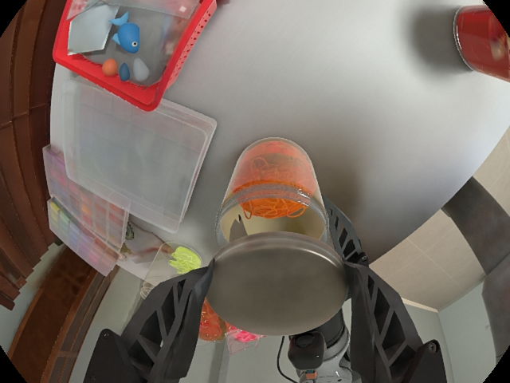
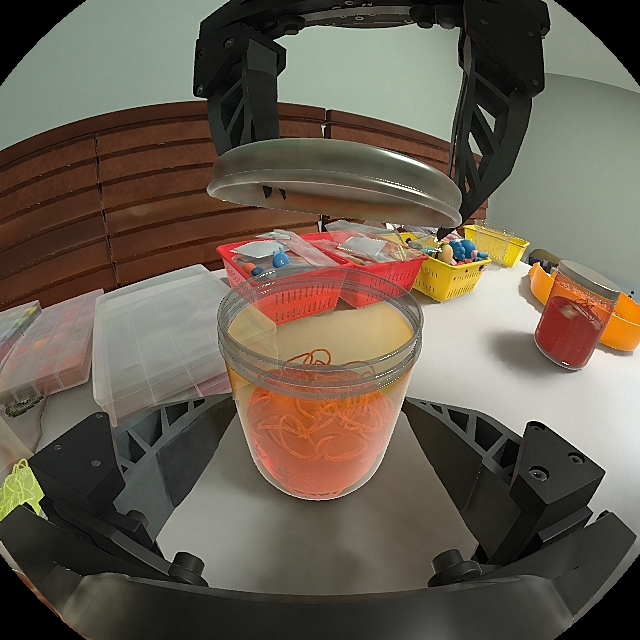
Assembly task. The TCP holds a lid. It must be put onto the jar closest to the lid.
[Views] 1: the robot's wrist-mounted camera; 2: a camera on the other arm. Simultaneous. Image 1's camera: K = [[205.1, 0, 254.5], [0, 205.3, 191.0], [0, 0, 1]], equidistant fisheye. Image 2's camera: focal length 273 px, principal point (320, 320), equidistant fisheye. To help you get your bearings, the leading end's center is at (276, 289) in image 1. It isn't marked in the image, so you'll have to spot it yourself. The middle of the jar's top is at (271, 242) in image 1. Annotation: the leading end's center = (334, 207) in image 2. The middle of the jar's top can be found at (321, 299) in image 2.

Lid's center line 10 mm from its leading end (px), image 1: (275, 302)
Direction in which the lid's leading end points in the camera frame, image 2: [-0.12, 0.95, 0.30]
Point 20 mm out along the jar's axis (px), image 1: (270, 266)
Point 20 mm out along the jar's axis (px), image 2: (322, 250)
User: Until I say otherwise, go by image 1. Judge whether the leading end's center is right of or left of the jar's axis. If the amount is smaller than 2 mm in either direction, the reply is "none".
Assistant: Right
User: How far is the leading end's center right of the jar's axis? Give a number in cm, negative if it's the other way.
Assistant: 0.42
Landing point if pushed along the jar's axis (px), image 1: (277, 243)
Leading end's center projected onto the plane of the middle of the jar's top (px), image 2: (330, 302)
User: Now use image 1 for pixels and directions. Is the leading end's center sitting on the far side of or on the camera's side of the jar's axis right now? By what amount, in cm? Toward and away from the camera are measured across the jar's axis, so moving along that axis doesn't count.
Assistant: 0.08 cm to the far side
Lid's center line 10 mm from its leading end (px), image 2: (337, 179)
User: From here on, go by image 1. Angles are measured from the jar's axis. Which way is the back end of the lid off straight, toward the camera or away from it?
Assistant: Toward the camera, by 14.7°.
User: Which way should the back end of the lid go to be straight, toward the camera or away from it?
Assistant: Away from the camera, by 14.7°.
